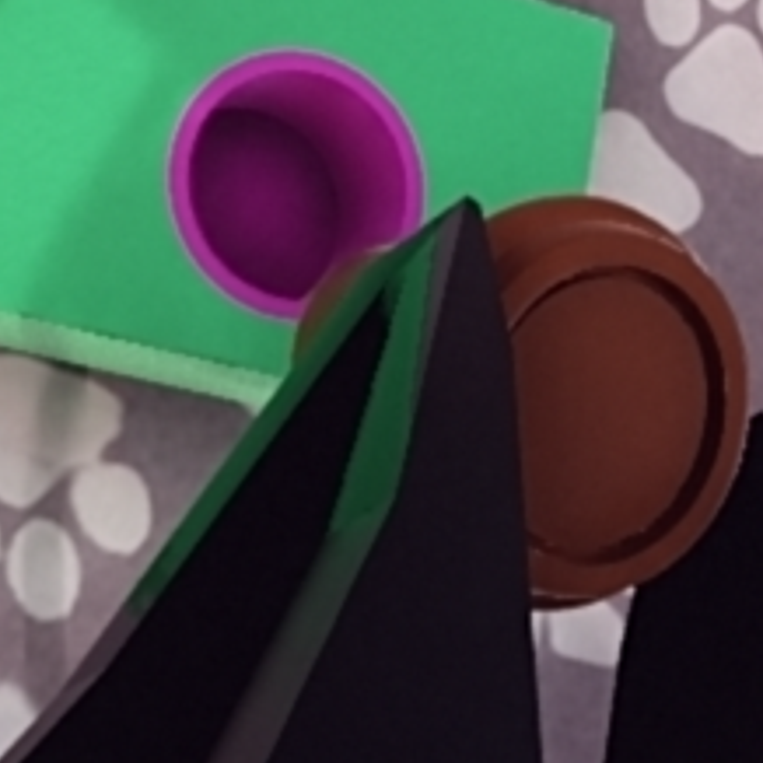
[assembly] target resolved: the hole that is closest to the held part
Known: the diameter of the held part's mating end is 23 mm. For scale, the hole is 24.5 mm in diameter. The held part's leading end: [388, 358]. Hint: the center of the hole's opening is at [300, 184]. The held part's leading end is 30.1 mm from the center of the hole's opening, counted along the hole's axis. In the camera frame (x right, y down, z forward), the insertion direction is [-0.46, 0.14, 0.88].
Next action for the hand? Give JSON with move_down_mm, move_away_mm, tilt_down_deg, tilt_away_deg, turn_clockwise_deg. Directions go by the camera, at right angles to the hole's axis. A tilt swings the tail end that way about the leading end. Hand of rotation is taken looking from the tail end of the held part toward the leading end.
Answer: {"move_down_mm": -18.2, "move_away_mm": 9.5, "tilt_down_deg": -13, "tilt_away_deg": -2, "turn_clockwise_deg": 0}
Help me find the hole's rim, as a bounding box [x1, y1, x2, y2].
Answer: [187, 69, 406, 300]
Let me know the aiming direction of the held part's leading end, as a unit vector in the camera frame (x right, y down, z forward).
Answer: [-0.54, -0.06, 0.84]
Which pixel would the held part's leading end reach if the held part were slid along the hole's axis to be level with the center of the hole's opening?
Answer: [272, 378]
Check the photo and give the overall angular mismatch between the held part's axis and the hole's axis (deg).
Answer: 13
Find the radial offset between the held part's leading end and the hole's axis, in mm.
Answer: 21
